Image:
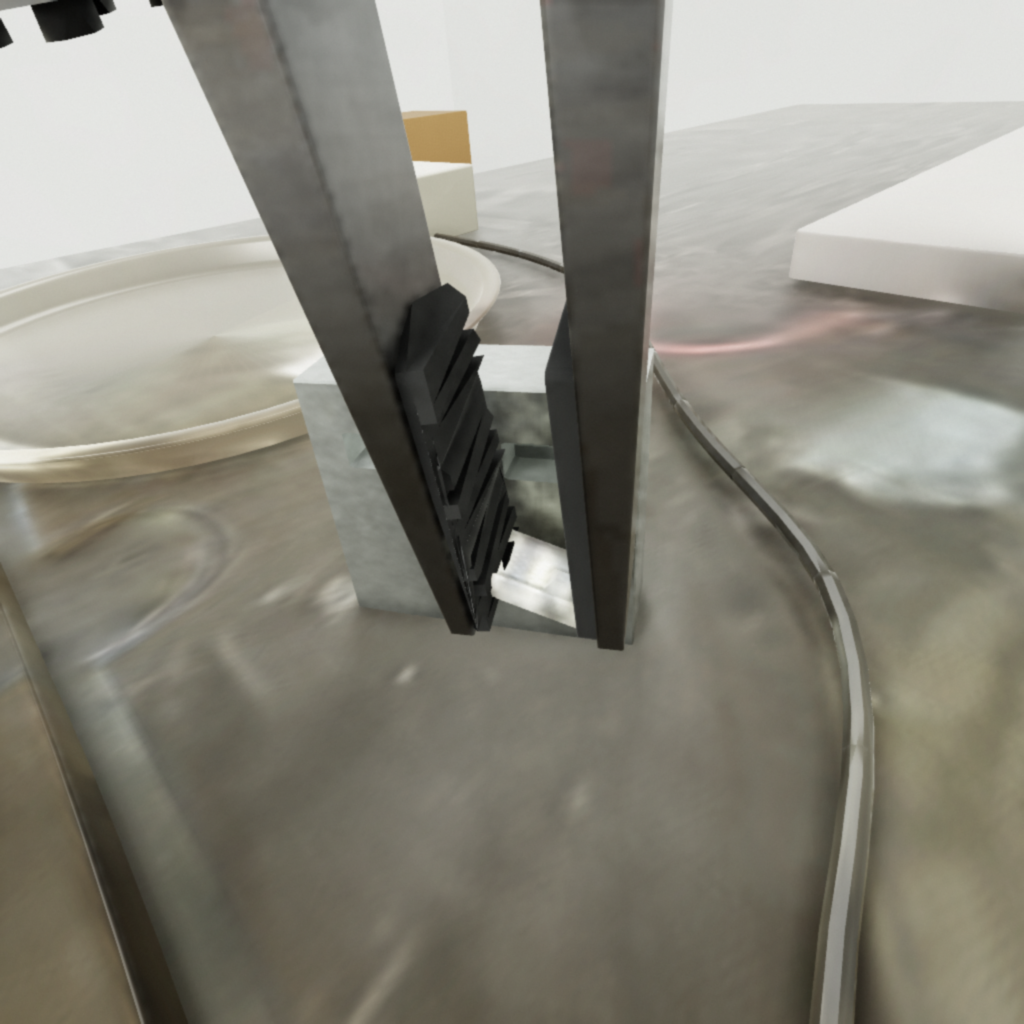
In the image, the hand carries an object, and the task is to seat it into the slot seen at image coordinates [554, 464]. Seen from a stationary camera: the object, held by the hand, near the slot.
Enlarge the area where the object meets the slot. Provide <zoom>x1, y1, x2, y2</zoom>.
<zoom>410, 360, 670, 620</zoom>
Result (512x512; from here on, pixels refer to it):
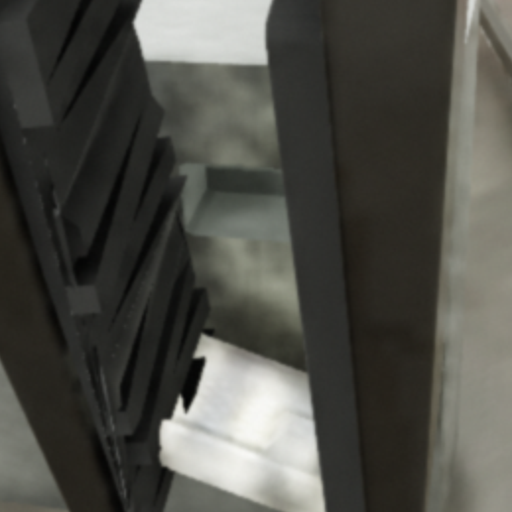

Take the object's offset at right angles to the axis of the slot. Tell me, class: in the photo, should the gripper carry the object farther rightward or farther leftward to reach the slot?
It should carry it farther leftward.

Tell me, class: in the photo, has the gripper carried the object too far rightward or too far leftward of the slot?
It has carried it too far rightward.

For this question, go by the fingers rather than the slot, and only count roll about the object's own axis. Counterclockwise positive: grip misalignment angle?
-22°

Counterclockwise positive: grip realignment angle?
+22°

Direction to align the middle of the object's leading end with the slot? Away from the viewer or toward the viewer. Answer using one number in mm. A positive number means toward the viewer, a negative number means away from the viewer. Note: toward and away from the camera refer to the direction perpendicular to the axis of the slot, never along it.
+10.8

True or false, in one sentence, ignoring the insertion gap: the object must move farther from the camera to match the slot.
False, it must not move farther from the camera.

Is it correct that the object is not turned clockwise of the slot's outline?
No

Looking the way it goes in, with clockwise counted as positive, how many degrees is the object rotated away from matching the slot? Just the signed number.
+21

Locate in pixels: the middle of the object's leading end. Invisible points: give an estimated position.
[275, 377]

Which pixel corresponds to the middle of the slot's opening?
[284, 206]

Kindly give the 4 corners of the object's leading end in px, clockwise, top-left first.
[197, 325], [371, 391], [352, 427], [183, 363]

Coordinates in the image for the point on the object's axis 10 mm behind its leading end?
[253, 455]

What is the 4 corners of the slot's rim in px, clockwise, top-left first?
[178, 162], [392, 175], [391, 250], [185, 234]

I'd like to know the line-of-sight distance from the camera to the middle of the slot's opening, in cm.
11.1 cm

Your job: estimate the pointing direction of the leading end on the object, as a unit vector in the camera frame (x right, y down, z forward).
[0.23, -0.58, 0.78]

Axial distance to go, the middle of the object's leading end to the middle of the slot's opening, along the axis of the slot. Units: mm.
9.2 mm

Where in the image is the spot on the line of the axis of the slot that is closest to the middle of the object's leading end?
[261, 264]

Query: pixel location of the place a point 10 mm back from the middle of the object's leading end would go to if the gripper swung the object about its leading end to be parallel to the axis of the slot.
[249, 454]

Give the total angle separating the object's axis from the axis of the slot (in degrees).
2°
